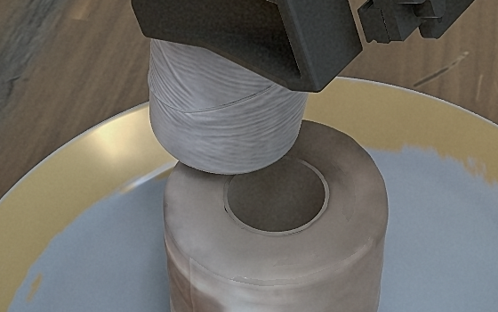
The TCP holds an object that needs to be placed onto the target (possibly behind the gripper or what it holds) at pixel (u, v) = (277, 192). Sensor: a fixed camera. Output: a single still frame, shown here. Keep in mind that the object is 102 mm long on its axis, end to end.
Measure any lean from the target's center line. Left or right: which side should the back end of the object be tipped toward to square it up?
Left
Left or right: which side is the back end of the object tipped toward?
Right
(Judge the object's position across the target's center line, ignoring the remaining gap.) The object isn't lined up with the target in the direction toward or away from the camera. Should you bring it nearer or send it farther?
Nearer
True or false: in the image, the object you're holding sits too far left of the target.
True
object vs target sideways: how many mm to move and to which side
16.6 mm, right
